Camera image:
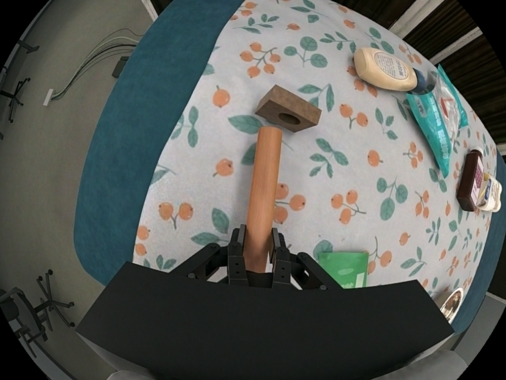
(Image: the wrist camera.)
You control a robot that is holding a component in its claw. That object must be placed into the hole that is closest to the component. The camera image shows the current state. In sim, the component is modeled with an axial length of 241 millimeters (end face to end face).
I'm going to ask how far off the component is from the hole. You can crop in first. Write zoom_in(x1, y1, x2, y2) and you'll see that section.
zoom_in(200, 80, 340, 220)
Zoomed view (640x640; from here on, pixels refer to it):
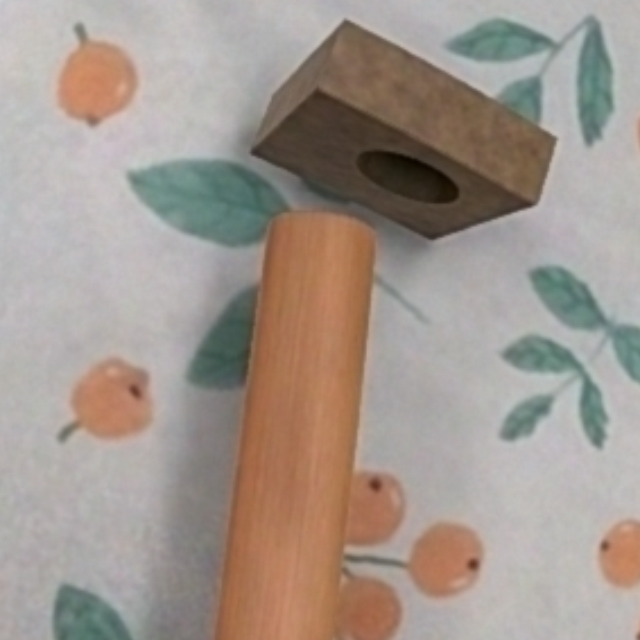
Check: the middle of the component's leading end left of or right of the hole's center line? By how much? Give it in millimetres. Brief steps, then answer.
Leading end at (323, 227), hole at (407, 177)
Gap along the axis ≈ 20.8 mm
Pushed straight in, it lands at (350, 154)
Its miss has a component of 61.9 px left
Scale that way ≈ 4.05 px/mm
Offset = 61.9 / 4.05 = 15.3 mm
Answer: 15.3 mm left
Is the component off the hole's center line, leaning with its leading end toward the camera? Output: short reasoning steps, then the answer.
If it were straight, the component would be seen about 72° from end-on
It's seen about 70° from end-on
Its tail end leans 72 - 70 = 2° toward the camera, so its leading end points away from the camera
Answer: No
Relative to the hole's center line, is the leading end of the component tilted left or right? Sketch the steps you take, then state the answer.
Leading end at (323, 227)
50 mm back along its center line: (299, 431)
If it were straight, that would be at (252, 420)
The difference has a component of 48.1 px right
At about 4.29 px/mm, that's 48.1 / 4.29 = 11.2 mm
Its tail end leans asin(11.2 / 50) = 13° that way, so its leading end points left
Answer: Left
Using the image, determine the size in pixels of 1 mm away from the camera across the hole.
1.5
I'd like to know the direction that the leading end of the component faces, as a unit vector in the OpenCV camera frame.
[0.12, -0.99, 0.02]
